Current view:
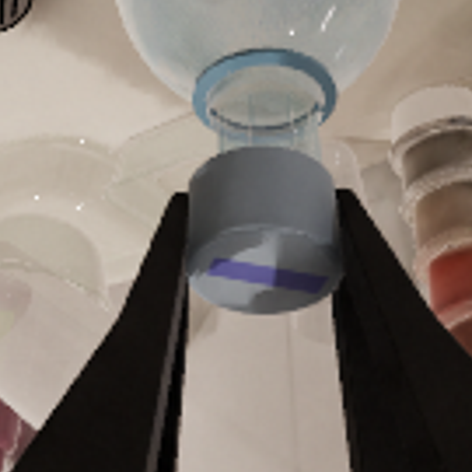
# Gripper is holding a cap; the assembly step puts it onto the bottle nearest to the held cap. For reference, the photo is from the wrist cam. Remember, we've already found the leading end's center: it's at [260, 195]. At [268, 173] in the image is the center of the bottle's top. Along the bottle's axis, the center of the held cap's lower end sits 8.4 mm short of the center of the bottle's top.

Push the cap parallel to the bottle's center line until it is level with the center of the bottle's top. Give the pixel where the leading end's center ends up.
[258, 158]

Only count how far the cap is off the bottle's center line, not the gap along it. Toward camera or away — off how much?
5.6 mm toward the camera.

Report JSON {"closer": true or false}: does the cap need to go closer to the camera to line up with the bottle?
{"closer": false}

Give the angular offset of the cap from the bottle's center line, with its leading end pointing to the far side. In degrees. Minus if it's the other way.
+8

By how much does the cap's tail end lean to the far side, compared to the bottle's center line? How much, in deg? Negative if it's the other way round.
-8
